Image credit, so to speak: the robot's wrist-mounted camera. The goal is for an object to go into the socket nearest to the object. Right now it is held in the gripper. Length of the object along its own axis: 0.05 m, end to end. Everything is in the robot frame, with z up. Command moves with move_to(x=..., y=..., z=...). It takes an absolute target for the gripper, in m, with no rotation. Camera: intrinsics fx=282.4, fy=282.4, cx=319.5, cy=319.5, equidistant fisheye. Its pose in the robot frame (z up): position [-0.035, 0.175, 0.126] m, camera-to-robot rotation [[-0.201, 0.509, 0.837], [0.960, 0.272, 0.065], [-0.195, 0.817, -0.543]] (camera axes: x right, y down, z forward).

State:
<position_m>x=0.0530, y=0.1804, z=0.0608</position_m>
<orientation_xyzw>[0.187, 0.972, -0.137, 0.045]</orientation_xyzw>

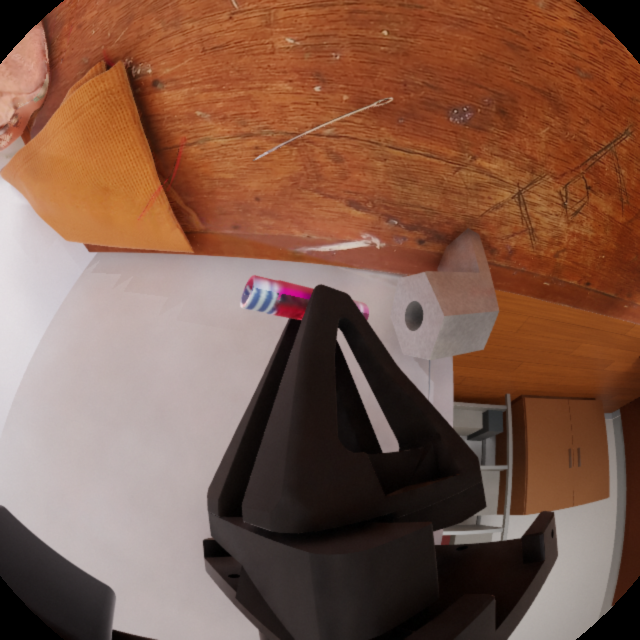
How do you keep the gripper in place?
move_to(x=0.0530, y=0.1804, z=0.0608)
